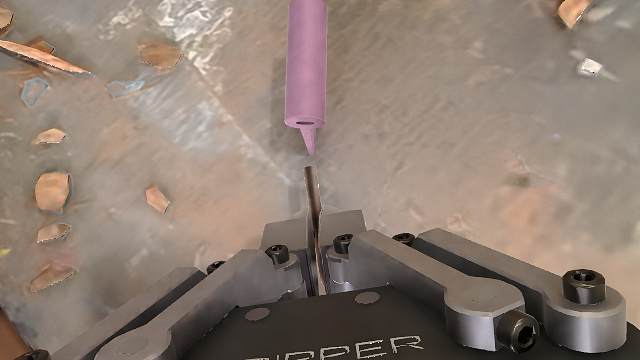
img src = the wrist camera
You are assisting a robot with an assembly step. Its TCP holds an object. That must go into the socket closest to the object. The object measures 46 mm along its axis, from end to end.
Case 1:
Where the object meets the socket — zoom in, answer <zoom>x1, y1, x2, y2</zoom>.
<zoom>200, 110, 360, 270</zoom>
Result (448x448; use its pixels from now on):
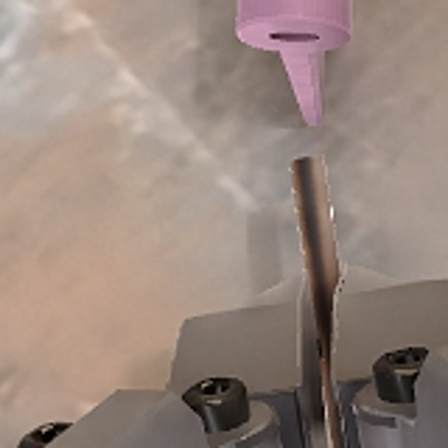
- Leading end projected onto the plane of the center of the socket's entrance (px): (308,54)
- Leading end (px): (306,157)
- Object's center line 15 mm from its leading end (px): (324,270)
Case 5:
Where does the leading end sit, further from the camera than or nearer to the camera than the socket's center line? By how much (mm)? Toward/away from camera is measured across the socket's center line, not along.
7.8 mm further
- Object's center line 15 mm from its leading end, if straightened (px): (303,272)
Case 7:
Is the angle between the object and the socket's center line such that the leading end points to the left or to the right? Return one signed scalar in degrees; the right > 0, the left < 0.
-10.0
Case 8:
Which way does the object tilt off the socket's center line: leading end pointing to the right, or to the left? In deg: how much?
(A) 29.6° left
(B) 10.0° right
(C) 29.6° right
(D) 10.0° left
D
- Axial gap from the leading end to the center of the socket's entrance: 13.9 mm
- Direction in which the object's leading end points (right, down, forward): [-0.16, -0.97, 0.20]
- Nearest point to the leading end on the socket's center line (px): (291,144)
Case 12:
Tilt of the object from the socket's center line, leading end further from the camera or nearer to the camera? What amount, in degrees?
1.9° further
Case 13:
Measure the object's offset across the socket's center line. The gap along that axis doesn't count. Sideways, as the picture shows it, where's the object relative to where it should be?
Too far right
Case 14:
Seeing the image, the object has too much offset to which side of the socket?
The right
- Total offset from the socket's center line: 8.1 mm
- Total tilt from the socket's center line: 10.2°
